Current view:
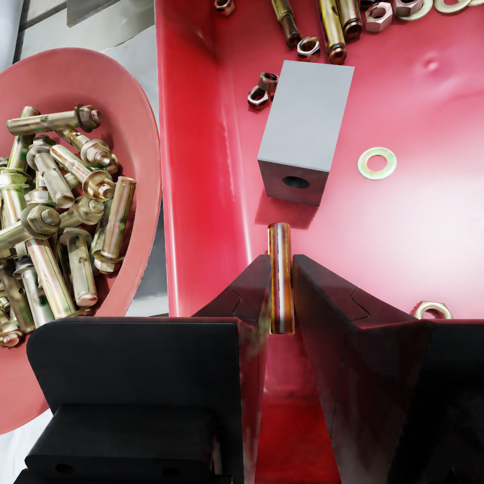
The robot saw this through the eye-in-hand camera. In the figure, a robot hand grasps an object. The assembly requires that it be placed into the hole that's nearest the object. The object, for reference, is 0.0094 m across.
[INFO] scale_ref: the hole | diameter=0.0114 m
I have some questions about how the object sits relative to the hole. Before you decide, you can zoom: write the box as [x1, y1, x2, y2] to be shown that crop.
[210, 150, 370, 310]
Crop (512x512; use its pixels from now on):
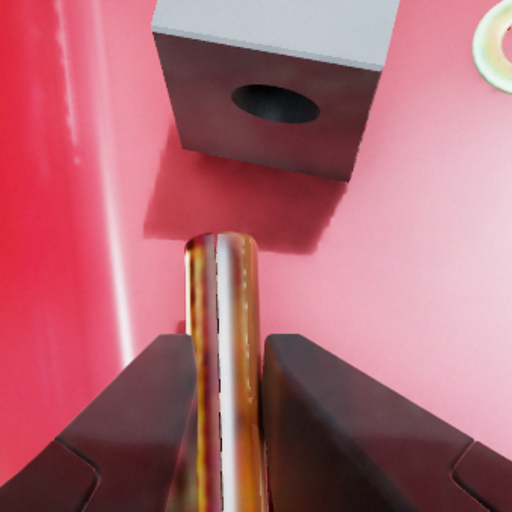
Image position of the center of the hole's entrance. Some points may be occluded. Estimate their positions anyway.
(275, 104)
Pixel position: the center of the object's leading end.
(220, 243)
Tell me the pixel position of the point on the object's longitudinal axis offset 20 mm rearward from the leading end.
(224, 396)
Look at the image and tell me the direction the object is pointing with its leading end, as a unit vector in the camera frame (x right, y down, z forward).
[0.01, -0.95, 0.30]
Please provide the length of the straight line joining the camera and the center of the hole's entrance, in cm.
11.9 cm
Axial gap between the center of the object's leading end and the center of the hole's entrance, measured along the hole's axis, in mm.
18 mm
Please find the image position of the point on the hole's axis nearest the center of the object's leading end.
(240, 239)
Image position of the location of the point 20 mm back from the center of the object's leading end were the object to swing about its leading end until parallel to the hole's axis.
(181, 393)
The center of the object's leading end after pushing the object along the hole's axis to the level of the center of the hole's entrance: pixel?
(253, 115)
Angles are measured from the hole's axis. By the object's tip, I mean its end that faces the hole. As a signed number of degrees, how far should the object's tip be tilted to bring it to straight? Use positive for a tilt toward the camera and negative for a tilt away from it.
+8°
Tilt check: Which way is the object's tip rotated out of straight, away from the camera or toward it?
The tip is rotated 8° away from the camera.
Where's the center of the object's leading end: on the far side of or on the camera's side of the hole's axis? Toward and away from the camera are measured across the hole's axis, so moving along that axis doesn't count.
Far side
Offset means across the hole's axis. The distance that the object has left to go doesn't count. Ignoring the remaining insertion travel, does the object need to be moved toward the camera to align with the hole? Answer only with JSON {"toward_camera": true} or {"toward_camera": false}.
{"toward_camera": true}
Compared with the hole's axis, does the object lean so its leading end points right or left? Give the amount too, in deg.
15 degrees left
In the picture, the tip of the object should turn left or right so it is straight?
right
